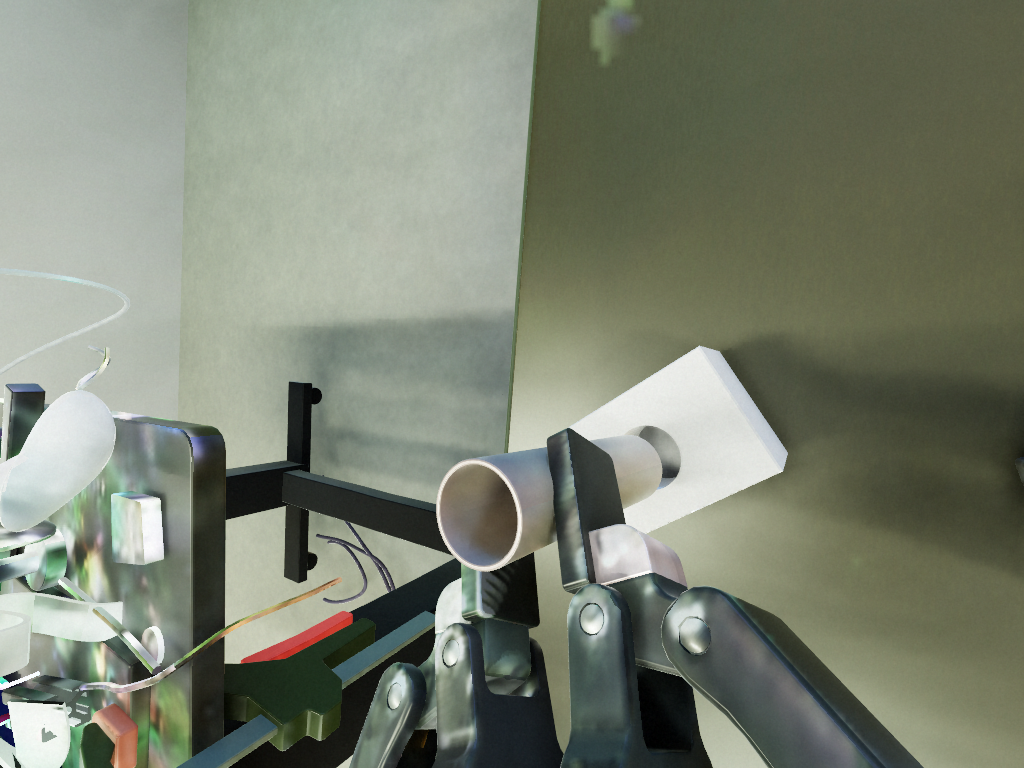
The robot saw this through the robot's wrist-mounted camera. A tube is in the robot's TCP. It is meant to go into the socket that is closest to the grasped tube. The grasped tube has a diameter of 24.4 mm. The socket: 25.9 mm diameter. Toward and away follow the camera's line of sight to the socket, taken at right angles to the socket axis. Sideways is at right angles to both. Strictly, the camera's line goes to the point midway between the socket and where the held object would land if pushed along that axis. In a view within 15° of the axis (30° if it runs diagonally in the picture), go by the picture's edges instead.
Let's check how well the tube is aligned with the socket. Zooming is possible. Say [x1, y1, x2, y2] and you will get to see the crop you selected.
[460, 350, 710, 600]
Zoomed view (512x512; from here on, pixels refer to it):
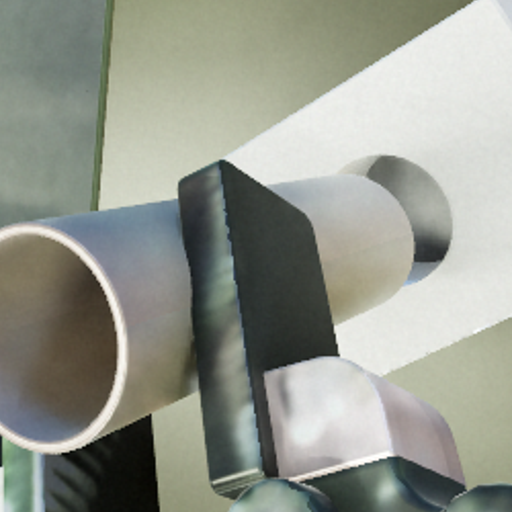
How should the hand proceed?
Tilt the tube's rear end 3.9° down in the image and 2.2° toward the camera, pivoting on its leading end. Move the tube 1.8 mm toward the camera. Then slide it straight in.
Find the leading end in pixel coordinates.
x=347, y=241
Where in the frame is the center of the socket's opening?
x=384, y=220
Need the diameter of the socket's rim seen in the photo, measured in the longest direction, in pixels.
138 px
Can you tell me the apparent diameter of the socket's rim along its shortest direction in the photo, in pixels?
127 px
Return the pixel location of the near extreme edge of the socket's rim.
x=443, y=190
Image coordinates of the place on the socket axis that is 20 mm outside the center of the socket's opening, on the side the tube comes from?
x=352, y=236
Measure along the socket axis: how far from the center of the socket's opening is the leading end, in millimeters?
18.5 mm
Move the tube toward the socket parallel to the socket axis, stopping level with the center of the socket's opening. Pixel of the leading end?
x=376, y=226
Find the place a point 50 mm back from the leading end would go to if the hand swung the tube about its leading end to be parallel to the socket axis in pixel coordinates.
x=232, y=299
